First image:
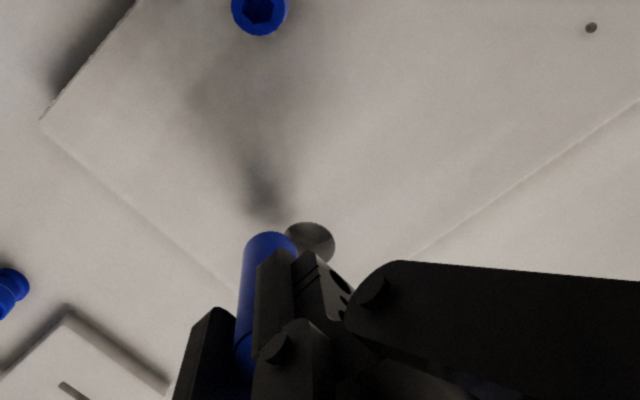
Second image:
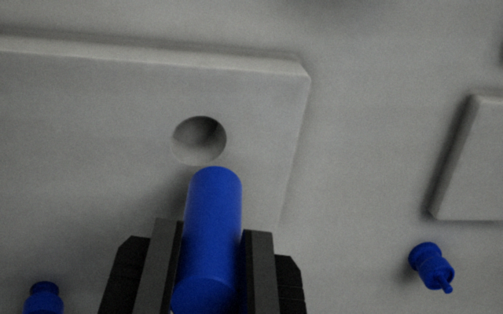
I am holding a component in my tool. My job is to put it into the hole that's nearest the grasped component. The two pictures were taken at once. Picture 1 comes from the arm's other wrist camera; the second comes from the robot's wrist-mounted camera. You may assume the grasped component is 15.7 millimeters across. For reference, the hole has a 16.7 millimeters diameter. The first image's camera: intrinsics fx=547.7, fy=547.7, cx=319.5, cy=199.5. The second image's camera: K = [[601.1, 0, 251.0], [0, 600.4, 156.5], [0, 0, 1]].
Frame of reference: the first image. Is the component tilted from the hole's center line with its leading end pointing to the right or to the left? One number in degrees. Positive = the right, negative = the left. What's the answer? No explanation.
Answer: -7
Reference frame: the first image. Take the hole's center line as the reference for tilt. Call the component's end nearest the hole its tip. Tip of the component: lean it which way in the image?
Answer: Right
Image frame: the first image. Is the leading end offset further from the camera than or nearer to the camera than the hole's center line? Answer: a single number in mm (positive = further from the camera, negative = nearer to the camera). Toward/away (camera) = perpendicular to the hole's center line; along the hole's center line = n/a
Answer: -1
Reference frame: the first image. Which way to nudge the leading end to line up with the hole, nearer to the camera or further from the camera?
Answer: further
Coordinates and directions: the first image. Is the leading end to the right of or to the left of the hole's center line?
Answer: left
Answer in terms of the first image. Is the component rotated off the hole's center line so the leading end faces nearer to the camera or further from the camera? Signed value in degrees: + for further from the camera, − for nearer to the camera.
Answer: 10
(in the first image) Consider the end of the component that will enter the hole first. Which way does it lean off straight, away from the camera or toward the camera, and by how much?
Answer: Away from the camera, 10°
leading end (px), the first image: (270, 255)
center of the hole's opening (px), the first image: (307, 245)
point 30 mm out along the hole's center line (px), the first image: (296, 308)
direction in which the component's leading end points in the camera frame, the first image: [-0.09, -0.34, 0.94]
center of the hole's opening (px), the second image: (198, 141)
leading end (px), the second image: (215, 188)
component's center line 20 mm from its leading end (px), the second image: (211, 227)
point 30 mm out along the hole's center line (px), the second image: (215, 197)
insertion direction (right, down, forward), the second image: [-0.22, -0.50, 0.84]
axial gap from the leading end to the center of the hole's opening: 11 mm
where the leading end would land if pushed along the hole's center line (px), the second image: (209, 168)
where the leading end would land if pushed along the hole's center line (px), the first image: (276, 234)
